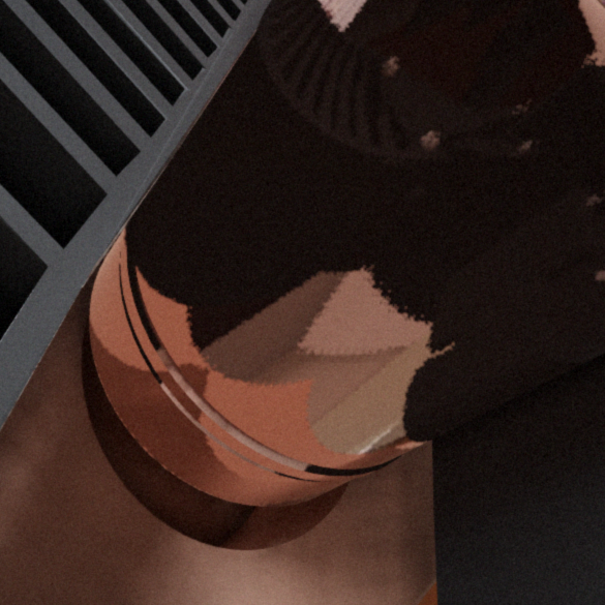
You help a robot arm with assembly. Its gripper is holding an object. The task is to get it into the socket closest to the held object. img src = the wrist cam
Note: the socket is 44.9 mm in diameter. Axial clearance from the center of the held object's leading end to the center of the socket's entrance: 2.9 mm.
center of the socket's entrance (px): [242, 372]
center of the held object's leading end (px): [241, 347]
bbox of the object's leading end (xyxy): [85, 221, 363, 510]
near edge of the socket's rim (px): [105, 456]
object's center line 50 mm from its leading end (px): [553, 64]
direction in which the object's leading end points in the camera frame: [-0.54, 0.54, 0.64]
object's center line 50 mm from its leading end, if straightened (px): [591, 128]
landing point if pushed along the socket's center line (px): [230, 354]
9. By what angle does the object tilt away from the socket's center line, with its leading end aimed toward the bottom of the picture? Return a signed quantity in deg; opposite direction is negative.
7
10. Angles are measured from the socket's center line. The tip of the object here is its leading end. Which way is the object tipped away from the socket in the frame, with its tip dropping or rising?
dropping
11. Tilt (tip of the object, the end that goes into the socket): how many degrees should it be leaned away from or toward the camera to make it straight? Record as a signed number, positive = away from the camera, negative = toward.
4°
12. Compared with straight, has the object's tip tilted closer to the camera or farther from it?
Closer to the camera.
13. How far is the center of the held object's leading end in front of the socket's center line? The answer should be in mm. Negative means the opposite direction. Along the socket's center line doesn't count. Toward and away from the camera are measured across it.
0
